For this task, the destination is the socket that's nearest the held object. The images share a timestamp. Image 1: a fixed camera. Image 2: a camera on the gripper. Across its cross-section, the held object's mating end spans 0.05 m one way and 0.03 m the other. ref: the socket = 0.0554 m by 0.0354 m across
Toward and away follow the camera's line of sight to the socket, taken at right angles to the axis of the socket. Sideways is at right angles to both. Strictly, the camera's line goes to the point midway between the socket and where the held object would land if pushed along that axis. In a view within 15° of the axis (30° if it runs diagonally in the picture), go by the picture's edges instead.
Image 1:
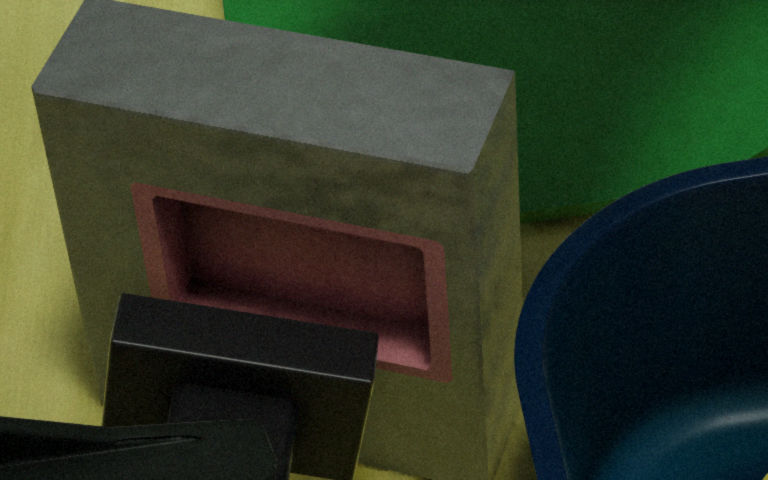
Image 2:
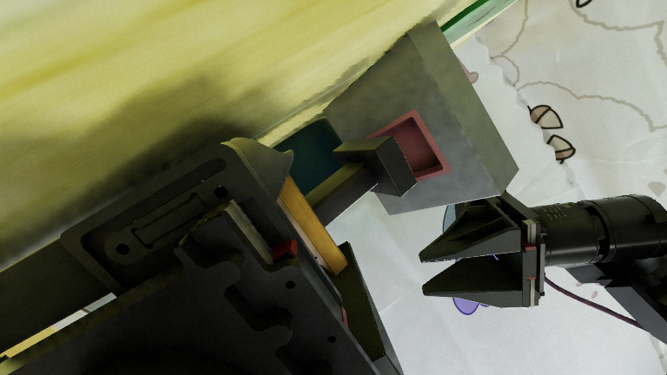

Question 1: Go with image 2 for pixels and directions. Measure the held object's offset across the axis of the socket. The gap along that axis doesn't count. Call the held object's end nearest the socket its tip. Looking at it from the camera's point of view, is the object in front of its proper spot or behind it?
front
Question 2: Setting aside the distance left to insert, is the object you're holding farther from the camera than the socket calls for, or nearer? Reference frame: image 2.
Nearer
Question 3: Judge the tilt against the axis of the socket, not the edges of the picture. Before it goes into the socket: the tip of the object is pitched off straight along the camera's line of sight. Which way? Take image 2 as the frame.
Toward the lens
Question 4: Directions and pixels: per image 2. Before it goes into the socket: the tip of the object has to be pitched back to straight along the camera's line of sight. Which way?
Away from the lens
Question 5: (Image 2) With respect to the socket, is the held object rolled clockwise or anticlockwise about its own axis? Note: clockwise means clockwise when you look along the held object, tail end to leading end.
clockwise
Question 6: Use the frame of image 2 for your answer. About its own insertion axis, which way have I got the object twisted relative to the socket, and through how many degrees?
Clockwise, through 11 degrees.
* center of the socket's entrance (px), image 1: (293, 284)
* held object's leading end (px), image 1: (242, 362)
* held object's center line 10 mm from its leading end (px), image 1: (236, 400)
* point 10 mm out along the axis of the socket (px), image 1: (275, 320)
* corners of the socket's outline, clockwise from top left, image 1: (151, 194), (422, 248), (431, 371), (173, 317)
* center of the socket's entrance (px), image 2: (395, 157)
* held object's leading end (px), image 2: (379, 159)
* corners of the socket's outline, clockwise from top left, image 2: (355, 147), (412, 115), (444, 169), (382, 188)
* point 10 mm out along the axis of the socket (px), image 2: (386, 164)
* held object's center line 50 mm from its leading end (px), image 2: (314, 211)
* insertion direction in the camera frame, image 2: [0.67, -0.52, 0.53]
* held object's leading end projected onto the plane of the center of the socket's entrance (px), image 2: (395, 146)
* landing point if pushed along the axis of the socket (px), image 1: (272, 300)
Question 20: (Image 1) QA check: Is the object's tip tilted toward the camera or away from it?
The tip is tilted 8° away from the camera.
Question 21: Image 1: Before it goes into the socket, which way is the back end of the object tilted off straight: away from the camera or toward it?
The back end is tilted 8° toward the camera.
